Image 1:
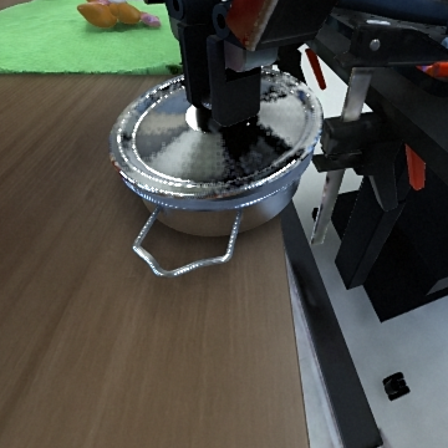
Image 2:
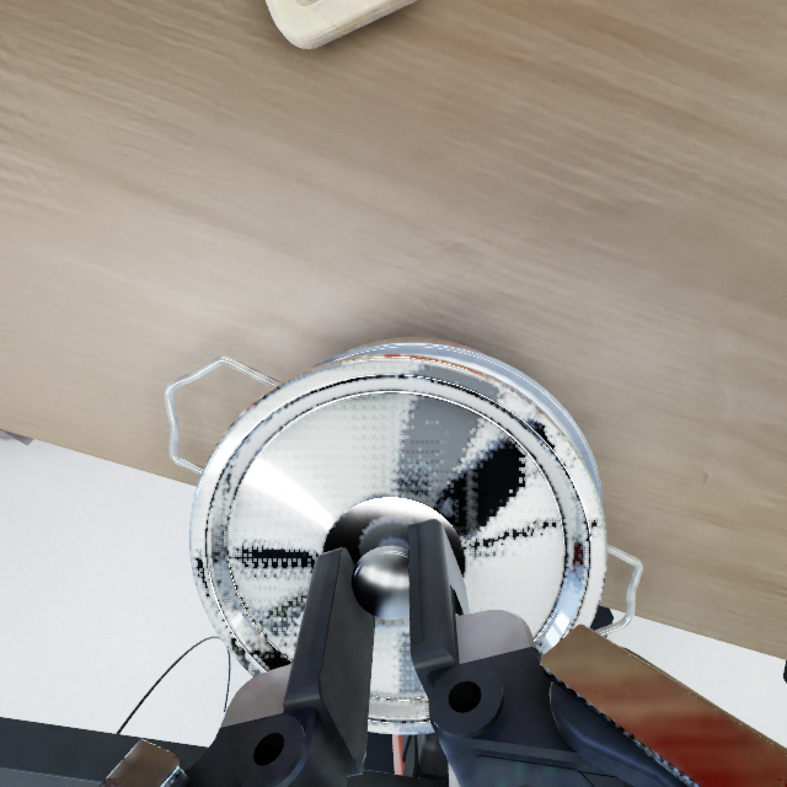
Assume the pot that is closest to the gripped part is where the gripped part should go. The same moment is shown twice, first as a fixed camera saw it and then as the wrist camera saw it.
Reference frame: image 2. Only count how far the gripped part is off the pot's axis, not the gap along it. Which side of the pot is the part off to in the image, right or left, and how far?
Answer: Left, 4 mm
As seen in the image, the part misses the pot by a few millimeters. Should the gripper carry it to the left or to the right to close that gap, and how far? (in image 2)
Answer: To the right, 4 mm
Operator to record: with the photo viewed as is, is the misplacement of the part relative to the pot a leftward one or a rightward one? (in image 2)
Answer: Leftward
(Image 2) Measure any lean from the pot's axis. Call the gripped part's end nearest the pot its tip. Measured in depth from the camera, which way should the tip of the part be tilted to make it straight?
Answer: Toward the camera
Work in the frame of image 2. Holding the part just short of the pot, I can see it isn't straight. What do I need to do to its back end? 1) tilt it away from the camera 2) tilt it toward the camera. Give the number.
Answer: 1
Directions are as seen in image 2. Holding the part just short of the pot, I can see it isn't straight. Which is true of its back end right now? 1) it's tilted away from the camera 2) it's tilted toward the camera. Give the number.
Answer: 2
